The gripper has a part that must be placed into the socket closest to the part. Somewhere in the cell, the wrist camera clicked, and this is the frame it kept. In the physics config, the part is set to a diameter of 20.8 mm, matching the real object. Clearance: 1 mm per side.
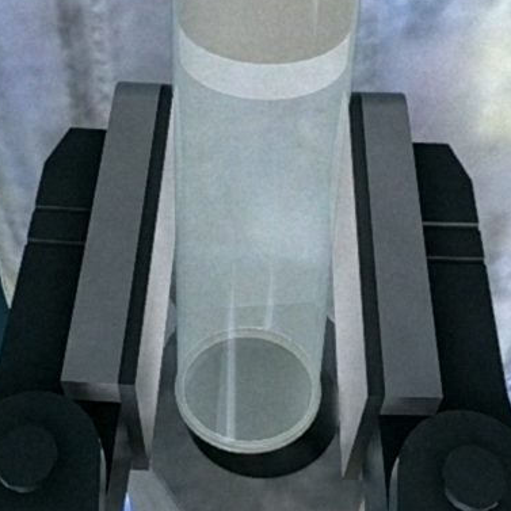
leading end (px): (247, 389)
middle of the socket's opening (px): (261, 404)
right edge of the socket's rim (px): (340, 406)
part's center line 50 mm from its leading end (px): (260, 106)
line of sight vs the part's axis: 38°
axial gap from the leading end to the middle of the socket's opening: 3.3 mm
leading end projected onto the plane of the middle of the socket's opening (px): (247, 403)
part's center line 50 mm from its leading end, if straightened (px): (251, 125)
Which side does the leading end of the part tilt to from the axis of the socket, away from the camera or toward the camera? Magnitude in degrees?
toward, 4°
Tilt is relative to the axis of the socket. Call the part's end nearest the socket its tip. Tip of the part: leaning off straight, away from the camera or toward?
Toward
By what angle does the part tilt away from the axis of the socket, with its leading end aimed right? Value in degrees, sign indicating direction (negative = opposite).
-1
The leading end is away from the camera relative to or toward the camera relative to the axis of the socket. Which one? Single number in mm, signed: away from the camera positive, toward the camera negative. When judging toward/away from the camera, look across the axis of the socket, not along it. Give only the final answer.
0.1
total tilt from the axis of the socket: 4°
